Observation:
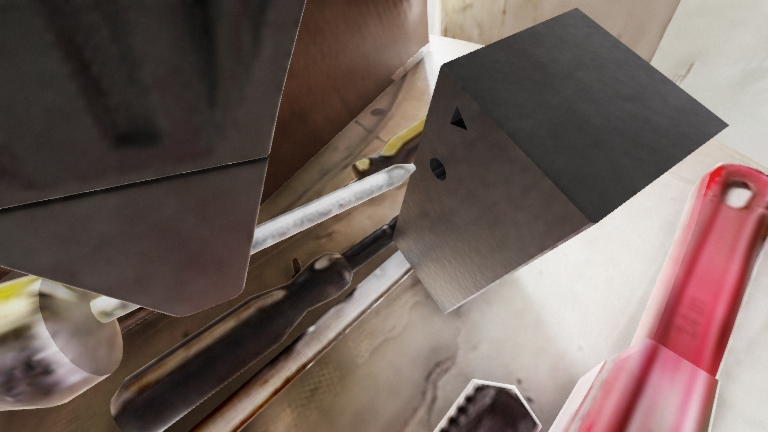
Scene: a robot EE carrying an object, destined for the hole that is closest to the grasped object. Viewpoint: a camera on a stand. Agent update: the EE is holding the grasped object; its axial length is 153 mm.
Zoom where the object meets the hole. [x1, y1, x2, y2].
[290, 100, 450, 260]
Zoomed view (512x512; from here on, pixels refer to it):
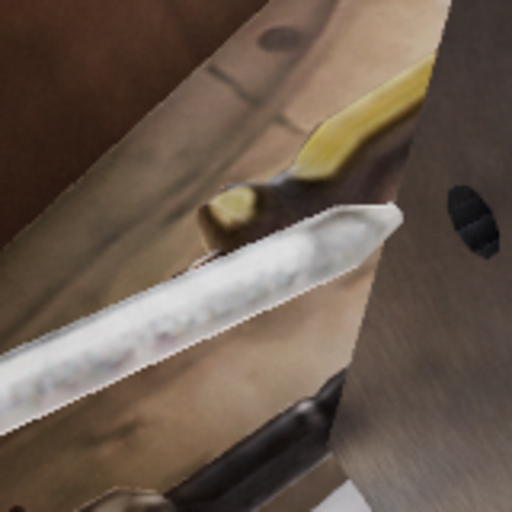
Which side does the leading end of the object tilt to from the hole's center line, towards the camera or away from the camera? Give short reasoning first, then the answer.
If it were straight, the object would be seen about 64° from end-on
It's seen about 61° from end-on
Its back end leans 64 - 61 = 3° towards the camera, so its leading end points away from the camera
Answer: Away
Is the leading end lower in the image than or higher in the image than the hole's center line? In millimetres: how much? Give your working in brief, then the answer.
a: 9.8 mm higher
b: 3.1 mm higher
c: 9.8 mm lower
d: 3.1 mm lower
Leading end at [396, 214], hole at [472, 221]
Gap along the axis ≈ 7.2 mm
Pushed straight in, it lands at [473, 174]
Its miss has a component of 41.1 px up in the image
Scale that way ≈ 13.09 px/mm
Offset = 41.1 / 13.09 = 3.1 mm
Answer: b
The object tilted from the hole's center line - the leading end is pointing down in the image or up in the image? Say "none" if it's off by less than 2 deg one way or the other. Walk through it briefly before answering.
Leading end at [396, 214]
20 mm back along its center line: [150, 322]
If it were straight, that would be at [156, 340]
The difference has a component of 18.0 px up in the image
At about 15.06 px/mm, that's 18.0 / 15.06 = 1.2 mm
Its back end leans asin(1.2 / 20) = 3° that way, so its leading end points down in the image
Answer: Down
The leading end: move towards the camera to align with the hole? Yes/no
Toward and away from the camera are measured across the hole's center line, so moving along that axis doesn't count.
No
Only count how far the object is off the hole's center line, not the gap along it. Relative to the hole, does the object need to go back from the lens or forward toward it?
Back from the lens, 3.3 mm.
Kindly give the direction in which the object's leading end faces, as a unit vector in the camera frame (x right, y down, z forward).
[0.84, -0.41, 0.35]
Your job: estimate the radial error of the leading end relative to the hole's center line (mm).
4.6 mm
